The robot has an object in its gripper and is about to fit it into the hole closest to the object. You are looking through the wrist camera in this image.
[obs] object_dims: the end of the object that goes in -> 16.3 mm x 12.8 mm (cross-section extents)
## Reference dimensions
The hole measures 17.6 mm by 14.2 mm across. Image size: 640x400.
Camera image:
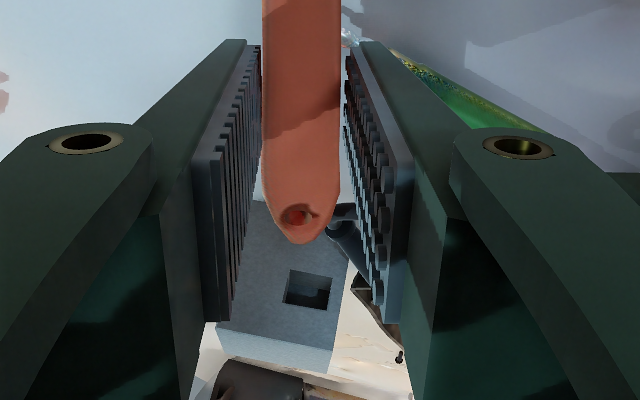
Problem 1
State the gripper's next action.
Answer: Tilt the object's back end 5° to the near side, pivoting on its leading end. Twist it 12° clockwise, as seen from its back end. Move the object 3.9 mm right. Then slide it straight in.
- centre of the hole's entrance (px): (307, 289)
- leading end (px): (300, 226)
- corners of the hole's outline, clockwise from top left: (289, 269), (332, 277), (326, 311), (281, 302)
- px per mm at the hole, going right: 2.6
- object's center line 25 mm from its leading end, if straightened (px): (302, 185)
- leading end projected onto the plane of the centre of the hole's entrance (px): (297, 289)
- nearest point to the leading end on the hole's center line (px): (313, 227)
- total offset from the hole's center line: 3.9 mm
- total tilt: 5°
